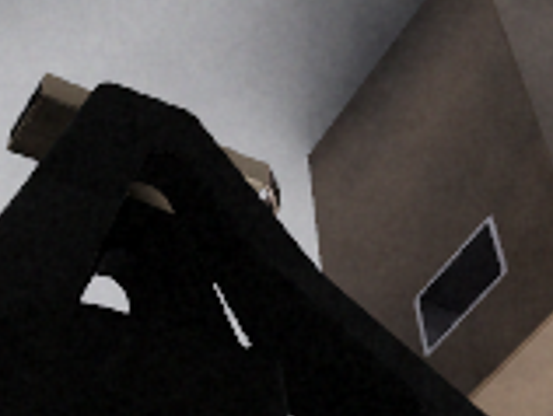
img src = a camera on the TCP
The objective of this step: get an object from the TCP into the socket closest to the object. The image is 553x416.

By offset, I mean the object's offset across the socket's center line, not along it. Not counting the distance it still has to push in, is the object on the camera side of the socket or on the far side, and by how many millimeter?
On the far side, 10.4 mm.

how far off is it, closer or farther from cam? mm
farther, 10.4 mm

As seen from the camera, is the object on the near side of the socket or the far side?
far
